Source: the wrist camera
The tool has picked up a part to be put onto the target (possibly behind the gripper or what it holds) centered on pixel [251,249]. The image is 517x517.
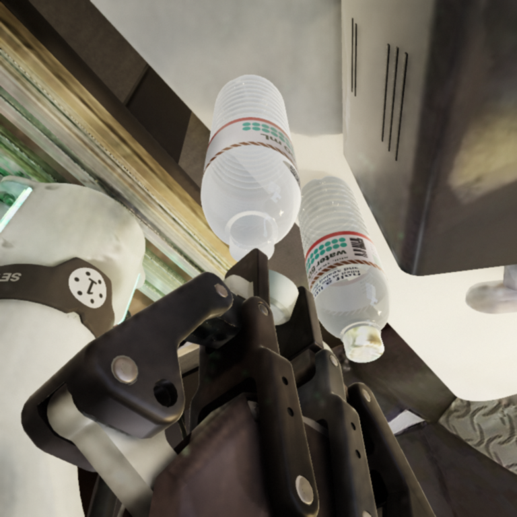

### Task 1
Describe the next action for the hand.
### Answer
Swing the part's tail end 22° right and 11° closer to the camera, pivoting on its leading end. Shift the part 8.8 mm left and 2.6 mm farther from the camera. Then guide it straight on.
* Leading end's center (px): [270, 285]
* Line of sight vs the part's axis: 61°
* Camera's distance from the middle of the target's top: 19.9 cm
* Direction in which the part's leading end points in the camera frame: [0.35, -0.77, 0.53]
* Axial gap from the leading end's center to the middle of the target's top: 29.2 mm
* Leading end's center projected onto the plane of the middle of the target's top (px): [268, 245]
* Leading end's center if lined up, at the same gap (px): [252, 290]
